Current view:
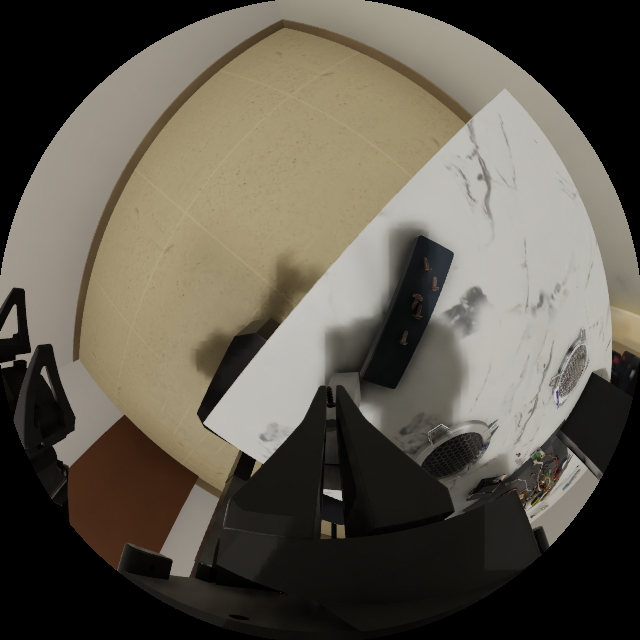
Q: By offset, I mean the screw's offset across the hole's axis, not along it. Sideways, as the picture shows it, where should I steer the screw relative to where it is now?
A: Further left
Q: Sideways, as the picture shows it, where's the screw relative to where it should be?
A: Too far right
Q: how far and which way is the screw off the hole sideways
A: 2.7 mm right
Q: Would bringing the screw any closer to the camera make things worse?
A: Yes
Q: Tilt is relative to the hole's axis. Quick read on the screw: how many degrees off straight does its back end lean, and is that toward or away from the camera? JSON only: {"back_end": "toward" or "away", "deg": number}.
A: {"back_end": "away", "deg": 19.6}
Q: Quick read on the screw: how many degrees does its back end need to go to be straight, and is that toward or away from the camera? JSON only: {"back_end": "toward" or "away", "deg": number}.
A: {"back_end": "toward", "deg": 19.6}
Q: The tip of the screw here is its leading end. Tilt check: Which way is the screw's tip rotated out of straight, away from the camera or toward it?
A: The tip is rotated 19.6° toward the camera.
